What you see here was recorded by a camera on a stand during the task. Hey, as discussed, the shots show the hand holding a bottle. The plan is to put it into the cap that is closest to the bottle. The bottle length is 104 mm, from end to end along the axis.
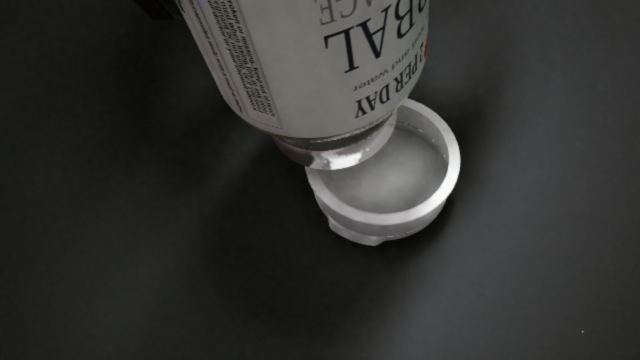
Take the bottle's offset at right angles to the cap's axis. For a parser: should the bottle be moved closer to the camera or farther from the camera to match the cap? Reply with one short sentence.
It should be moved closer to the camera.
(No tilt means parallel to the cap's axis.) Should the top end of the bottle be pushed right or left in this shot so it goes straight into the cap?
Right.
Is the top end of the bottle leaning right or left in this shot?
Left.
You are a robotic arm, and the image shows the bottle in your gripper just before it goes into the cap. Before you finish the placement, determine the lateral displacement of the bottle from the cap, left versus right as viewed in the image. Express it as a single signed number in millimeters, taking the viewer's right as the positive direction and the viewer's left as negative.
-13.1 mm
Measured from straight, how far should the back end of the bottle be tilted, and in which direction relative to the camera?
2°, away from the camera
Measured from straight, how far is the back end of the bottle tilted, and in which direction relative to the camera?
2°, toward the camera
